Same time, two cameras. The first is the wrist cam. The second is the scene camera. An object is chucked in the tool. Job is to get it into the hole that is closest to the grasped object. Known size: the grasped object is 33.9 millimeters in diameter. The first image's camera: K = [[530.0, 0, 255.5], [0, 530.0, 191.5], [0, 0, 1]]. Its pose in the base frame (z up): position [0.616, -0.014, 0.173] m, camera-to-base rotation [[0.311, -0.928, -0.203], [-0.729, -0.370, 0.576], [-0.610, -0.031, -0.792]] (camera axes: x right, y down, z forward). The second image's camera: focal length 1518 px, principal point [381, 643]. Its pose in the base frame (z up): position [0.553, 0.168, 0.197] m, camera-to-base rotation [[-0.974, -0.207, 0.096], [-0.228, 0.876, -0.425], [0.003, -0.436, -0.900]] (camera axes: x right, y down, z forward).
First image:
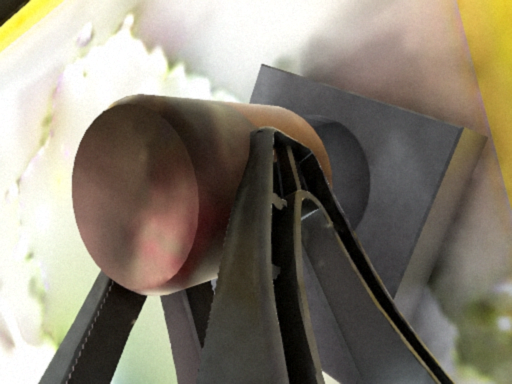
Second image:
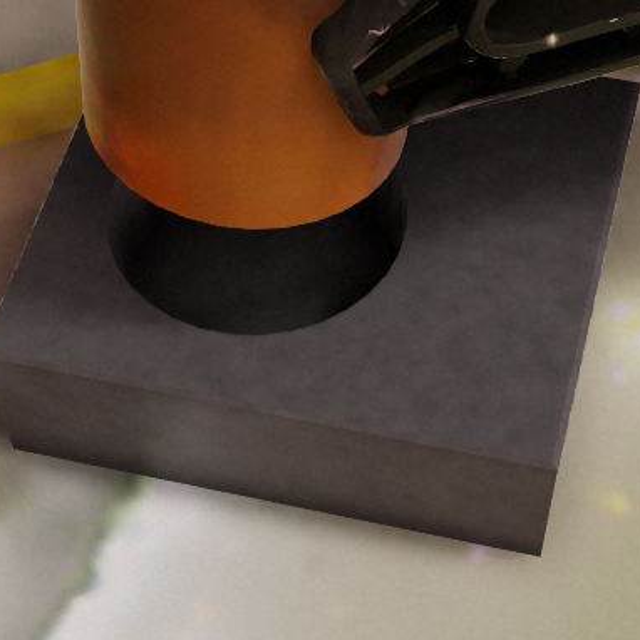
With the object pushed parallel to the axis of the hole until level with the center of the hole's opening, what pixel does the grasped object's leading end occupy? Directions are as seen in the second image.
[258, 216]
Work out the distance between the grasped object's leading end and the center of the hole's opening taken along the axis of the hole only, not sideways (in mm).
16.5 mm
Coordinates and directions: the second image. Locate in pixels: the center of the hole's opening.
[256, 212]
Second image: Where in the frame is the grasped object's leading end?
[247, 108]
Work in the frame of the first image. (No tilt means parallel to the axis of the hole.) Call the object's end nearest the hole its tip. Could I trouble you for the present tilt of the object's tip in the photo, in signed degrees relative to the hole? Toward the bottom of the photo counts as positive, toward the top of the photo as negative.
-6°
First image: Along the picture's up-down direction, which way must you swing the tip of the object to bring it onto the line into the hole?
Downward
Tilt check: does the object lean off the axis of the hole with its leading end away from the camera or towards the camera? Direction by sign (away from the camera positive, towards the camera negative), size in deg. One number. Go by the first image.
3
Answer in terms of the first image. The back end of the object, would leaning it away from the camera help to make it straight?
Yes
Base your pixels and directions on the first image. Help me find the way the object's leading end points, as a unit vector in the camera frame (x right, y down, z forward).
[0.58, -0.08, 0.81]
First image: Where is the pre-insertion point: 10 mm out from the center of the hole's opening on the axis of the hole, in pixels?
[283, 182]
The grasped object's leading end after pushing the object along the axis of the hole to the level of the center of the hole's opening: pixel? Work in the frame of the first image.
[304, 184]
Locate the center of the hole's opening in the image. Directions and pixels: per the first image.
[305, 184]
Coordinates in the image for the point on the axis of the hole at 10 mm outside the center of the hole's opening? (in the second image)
[250, 149]
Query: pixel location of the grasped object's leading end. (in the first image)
[264, 181]
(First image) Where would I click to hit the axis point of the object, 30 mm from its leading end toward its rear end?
[169, 192]
